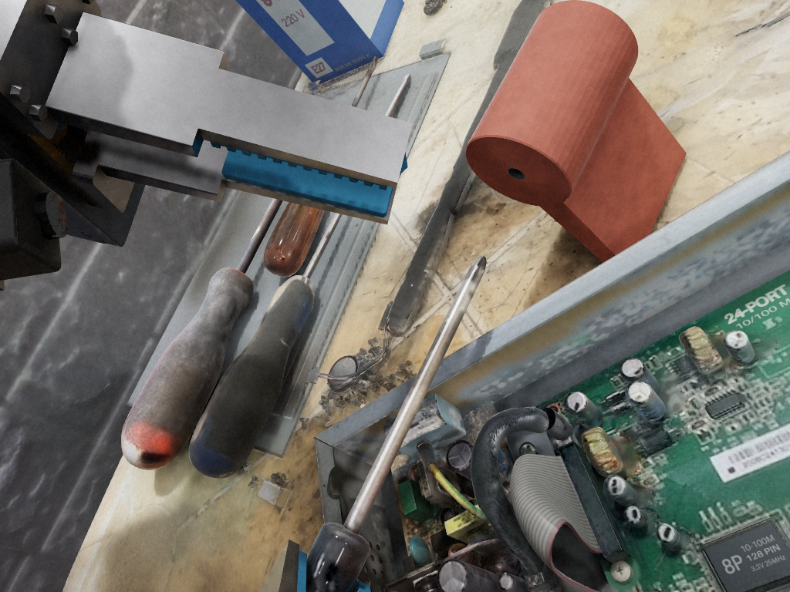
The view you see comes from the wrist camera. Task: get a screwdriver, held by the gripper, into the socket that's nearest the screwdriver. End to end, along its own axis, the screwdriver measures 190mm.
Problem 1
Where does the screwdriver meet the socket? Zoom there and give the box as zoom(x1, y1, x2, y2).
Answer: zoom(360, 130, 610, 380)
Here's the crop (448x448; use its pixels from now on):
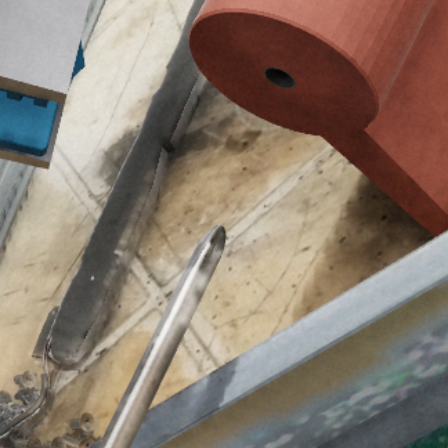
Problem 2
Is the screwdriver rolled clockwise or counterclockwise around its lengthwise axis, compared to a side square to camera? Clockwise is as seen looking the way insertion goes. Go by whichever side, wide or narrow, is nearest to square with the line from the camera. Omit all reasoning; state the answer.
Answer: Clockwise
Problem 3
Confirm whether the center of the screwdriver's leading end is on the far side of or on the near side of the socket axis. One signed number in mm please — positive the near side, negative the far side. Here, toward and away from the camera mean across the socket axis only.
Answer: 0.2
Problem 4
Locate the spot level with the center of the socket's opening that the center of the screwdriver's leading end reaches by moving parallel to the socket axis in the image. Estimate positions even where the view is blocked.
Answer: [294, 84]
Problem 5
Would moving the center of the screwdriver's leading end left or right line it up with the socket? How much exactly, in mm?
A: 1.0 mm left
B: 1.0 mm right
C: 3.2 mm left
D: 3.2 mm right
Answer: C
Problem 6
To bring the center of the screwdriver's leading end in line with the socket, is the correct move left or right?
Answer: Left
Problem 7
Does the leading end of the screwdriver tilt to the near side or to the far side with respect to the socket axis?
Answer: Far side
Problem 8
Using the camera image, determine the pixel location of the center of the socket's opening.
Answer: [279, 78]
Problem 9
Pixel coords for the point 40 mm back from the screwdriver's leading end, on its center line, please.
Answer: [131, 410]
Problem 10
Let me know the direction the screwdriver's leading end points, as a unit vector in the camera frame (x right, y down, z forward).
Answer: [0.45, -0.85, 0.27]
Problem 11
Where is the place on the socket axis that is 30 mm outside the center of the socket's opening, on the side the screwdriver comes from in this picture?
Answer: [213, 205]
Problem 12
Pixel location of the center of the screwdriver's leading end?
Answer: [221, 225]
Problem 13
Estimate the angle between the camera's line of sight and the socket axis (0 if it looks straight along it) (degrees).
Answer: 62 degrees
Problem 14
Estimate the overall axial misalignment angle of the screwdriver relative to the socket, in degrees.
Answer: 3 degrees
